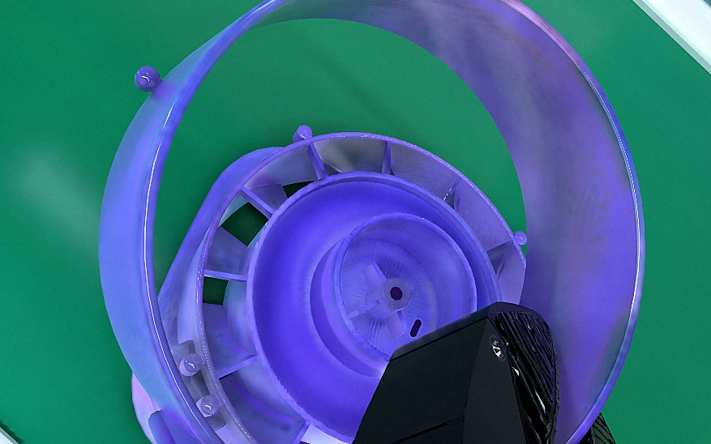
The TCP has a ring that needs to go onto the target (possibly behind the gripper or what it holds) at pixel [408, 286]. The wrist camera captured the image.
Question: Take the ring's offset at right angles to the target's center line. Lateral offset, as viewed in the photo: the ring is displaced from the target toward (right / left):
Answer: Left
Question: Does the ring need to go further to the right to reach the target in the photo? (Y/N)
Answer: Y
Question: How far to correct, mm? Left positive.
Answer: -30 mm
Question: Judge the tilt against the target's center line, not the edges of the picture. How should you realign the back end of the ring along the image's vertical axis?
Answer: Tilt it up
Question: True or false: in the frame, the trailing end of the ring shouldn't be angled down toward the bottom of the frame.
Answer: True
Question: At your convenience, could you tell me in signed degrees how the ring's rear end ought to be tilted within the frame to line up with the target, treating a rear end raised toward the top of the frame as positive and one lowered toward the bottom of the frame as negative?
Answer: +18°
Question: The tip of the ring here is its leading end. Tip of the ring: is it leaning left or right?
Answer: Left.
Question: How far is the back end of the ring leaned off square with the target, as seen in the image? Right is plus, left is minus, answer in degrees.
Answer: 3°
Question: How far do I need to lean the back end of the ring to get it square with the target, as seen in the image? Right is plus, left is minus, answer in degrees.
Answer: -3°
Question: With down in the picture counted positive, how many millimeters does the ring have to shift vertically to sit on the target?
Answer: 5 mm
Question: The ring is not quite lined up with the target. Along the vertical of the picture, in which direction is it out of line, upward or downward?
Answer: Upward
